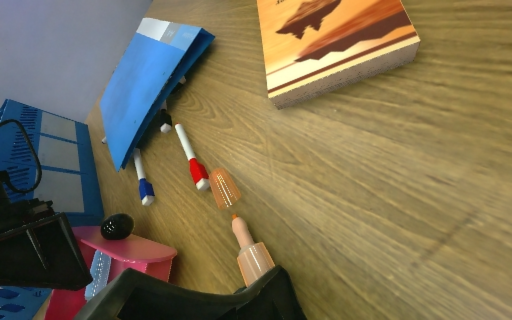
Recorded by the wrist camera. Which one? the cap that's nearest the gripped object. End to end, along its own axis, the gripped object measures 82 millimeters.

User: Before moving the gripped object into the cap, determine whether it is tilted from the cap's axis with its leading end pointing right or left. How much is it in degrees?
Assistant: right, 2 degrees
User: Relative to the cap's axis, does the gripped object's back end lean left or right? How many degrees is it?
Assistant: left, 2 degrees
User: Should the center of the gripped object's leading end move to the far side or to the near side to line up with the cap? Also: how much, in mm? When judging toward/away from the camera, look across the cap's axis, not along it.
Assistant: Hard to tell from this view: probably between 12 mm to the near side and 1 mm to the near side. I'd look again from closer, or from another side.
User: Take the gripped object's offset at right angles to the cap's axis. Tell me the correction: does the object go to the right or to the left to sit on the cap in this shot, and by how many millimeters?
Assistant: To the right, 2 millimeters
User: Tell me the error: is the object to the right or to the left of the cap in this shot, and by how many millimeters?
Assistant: To the left, 2 millimeters
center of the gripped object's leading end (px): [233, 214]
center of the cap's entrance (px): [230, 202]
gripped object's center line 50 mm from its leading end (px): [259, 271]
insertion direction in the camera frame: [-0.48, -0.72, 0.50]
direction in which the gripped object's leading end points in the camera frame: [-0.45, -0.71, 0.54]
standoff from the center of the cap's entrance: 11 mm
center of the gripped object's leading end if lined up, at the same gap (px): [235, 212]
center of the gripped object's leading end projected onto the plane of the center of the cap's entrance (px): [228, 203]
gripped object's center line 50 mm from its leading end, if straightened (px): [260, 270]
